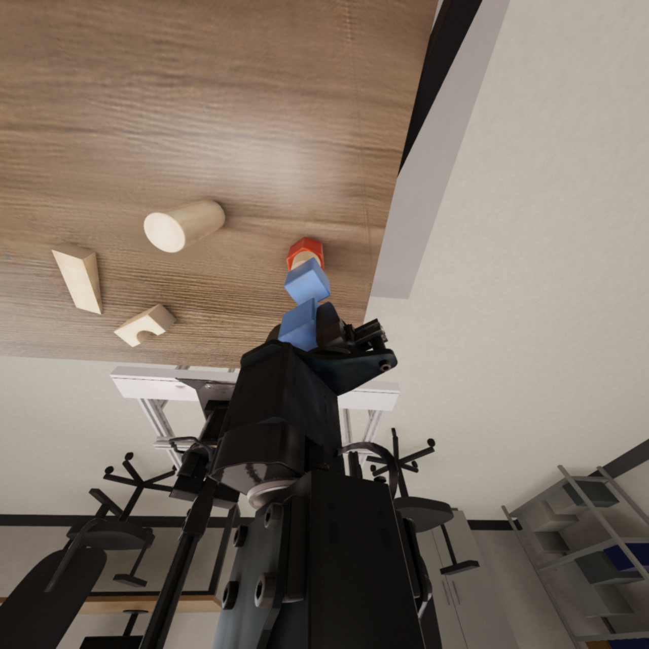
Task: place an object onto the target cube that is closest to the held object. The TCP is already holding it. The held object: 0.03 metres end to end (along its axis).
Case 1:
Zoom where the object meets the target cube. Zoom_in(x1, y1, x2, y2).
zoom_in(220, 240, 360, 380)
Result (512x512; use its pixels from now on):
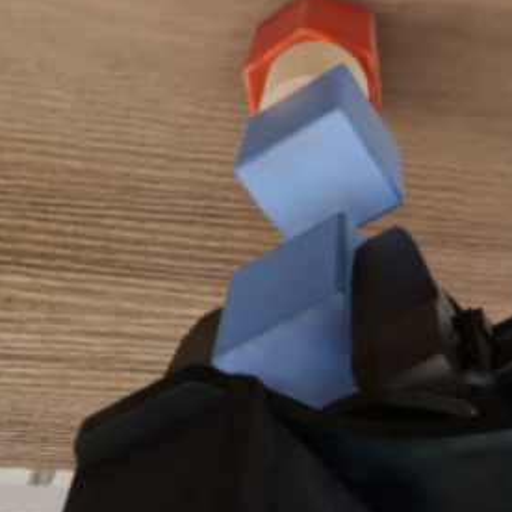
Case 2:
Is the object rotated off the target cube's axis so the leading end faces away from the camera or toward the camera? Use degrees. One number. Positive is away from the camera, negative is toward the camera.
-1.3
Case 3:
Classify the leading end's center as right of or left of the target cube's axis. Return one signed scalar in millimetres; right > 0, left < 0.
+3
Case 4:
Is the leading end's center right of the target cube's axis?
Yes
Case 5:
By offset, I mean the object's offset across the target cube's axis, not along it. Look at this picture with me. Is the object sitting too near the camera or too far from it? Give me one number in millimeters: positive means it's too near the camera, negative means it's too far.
-12 mm
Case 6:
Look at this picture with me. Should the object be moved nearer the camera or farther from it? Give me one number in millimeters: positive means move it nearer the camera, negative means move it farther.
+12 mm
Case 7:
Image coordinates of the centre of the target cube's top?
[319, 187]
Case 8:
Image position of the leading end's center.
[324, 289]
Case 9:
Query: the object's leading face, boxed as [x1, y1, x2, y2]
[228, 206, 417, 361]
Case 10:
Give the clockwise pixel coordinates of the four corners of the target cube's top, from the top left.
[229, 170], [341, 104], [407, 204], [299, 261]
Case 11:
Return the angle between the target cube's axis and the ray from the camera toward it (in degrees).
26.9°
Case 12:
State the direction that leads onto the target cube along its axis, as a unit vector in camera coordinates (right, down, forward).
[-0.02, -0.57, 0.82]
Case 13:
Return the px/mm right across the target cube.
4.4
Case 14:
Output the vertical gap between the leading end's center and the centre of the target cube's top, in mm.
23 mm
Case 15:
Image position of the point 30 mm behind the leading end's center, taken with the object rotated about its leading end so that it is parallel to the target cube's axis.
[318, 378]
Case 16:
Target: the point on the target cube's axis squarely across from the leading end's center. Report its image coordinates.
[314, 237]
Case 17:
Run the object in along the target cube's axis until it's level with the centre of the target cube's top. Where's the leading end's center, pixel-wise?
[328, 235]
